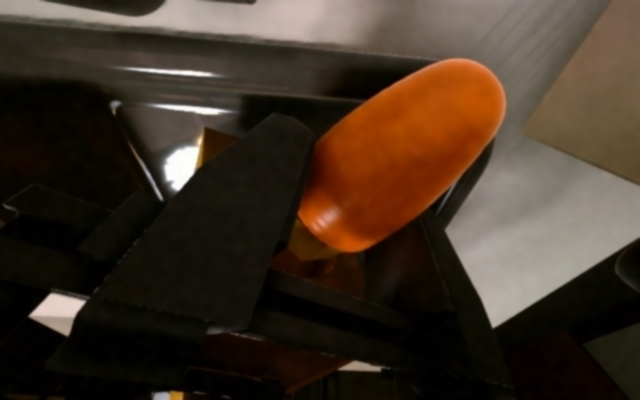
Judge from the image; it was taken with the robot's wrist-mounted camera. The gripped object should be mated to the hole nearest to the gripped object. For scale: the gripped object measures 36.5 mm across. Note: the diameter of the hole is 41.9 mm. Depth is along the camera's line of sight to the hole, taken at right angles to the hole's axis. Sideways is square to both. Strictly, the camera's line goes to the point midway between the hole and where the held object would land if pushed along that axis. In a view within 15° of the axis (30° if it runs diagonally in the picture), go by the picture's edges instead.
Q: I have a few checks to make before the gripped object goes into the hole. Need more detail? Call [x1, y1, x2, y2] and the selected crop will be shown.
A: [220, 0, 600, 380]
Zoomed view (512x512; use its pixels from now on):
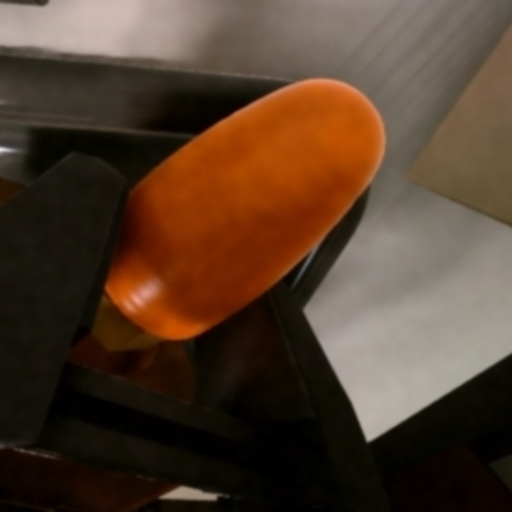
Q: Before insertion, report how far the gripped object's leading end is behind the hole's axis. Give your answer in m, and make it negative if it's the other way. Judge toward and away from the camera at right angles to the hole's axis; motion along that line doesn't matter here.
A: -0.0031
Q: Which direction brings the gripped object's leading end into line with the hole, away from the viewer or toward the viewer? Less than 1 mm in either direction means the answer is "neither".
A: Away
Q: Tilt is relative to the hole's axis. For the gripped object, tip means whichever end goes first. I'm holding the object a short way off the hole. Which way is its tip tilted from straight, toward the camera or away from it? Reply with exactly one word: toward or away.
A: away
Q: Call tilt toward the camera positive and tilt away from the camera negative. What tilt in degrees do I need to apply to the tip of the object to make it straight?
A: +13°
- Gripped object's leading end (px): [120, 301]
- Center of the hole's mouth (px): [107, 315]
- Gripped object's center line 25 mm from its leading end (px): [170, 262]
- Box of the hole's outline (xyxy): [46, 269, 158, 375]
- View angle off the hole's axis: 47°
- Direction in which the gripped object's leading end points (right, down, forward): [-0.52, 0.47, 0.71]
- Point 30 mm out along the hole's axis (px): [157, 253]
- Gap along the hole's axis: 0.0105 m
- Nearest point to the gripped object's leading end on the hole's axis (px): [122, 296]
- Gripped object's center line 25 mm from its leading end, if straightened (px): [167, 243]
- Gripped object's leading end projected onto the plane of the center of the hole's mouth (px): [104, 321]
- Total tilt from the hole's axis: 15°
